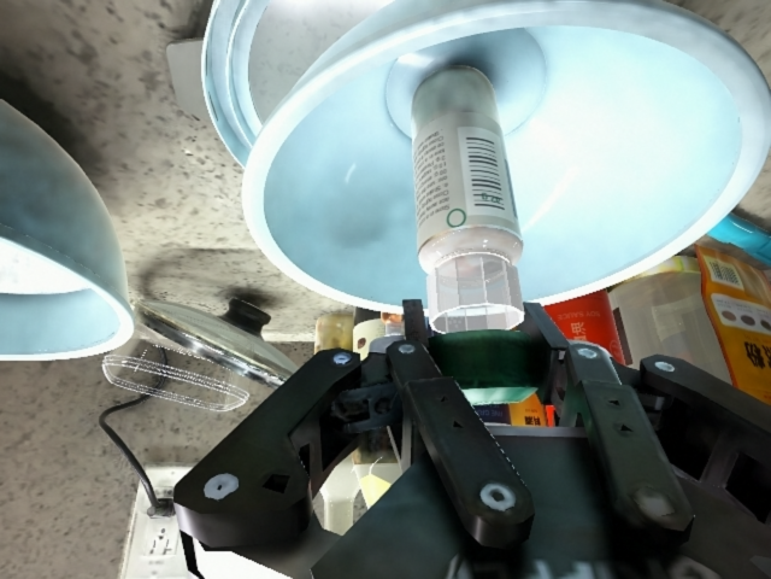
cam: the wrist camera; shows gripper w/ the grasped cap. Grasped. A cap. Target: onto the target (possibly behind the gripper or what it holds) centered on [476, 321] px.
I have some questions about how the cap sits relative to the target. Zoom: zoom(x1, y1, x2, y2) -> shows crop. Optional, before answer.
zoom(370, 260, 560, 450)
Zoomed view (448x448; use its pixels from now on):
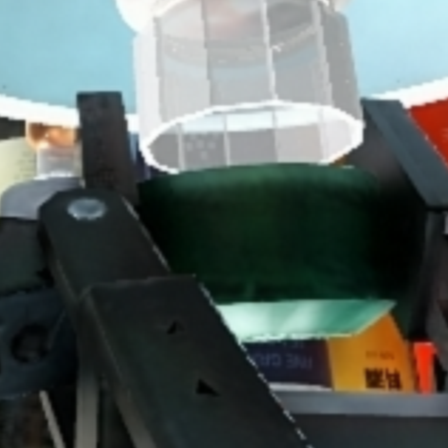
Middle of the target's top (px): (250, 144)
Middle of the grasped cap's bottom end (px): (242, 185)
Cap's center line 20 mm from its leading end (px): (256, 319)
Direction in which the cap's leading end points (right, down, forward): [-0.05, -0.95, 0.31]
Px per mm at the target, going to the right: 6.6
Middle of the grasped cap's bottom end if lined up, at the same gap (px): (254, 180)
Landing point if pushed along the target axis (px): (238, 149)

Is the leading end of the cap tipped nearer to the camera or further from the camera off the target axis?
Nearer

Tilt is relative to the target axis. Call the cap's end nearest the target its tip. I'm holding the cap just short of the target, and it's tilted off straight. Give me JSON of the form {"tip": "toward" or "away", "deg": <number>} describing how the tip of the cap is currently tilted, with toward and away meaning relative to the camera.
{"tip": "toward", "deg": 7}

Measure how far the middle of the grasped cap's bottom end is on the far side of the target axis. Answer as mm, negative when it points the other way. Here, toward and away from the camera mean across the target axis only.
2.0
